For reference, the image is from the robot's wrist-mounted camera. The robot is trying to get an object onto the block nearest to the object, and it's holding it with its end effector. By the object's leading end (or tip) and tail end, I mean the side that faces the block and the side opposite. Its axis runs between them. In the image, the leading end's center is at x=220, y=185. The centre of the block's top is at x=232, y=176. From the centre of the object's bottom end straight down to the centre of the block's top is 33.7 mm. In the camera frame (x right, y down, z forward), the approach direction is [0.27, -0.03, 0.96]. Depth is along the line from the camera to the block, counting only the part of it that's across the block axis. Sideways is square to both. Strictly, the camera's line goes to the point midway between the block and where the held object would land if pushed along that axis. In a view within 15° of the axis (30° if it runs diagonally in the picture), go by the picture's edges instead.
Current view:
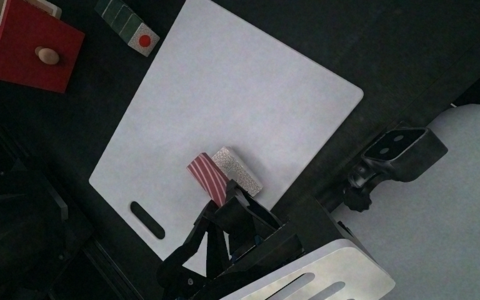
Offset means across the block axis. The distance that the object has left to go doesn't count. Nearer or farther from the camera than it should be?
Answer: farther
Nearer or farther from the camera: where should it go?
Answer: nearer
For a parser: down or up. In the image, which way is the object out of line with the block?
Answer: down
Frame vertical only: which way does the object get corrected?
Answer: Toward the top
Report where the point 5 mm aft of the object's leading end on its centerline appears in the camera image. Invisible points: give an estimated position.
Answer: x=218, y=186
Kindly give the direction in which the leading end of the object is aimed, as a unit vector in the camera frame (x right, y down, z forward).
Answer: [0.26, -0.03, 0.96]
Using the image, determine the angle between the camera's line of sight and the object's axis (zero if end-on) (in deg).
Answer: 25.1
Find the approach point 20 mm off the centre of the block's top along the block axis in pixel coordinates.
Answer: x=226, y=179
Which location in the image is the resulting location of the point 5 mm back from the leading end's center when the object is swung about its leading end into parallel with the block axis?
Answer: x=218, y=186
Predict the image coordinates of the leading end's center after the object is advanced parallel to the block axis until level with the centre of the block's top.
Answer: x=230, y=179
